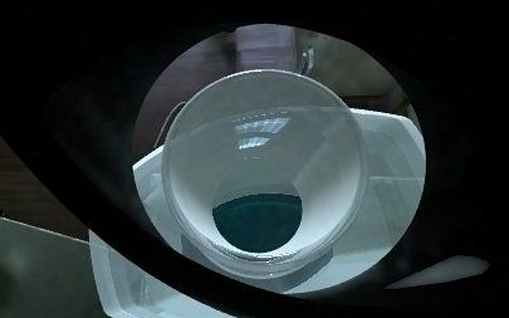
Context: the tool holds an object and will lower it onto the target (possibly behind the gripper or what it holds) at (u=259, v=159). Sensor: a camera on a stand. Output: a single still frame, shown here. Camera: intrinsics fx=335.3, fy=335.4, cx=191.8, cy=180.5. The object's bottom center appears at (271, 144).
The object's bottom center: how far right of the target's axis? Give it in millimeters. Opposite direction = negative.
1.5
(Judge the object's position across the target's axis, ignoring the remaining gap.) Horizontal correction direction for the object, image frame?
left
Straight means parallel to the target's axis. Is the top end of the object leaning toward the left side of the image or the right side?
Right side
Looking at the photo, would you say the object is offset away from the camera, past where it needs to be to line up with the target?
No
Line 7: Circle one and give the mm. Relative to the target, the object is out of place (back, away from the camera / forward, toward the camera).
Forward, toward the camera, 0.8 mm
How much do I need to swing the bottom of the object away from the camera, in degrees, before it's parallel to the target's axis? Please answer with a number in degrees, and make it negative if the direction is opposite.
1.0
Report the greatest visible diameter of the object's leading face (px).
307
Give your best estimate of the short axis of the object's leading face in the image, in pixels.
280
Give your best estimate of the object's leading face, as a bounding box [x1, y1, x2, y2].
[125, 19, 432, 301]
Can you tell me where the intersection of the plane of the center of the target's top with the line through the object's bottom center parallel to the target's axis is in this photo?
(268, 164)
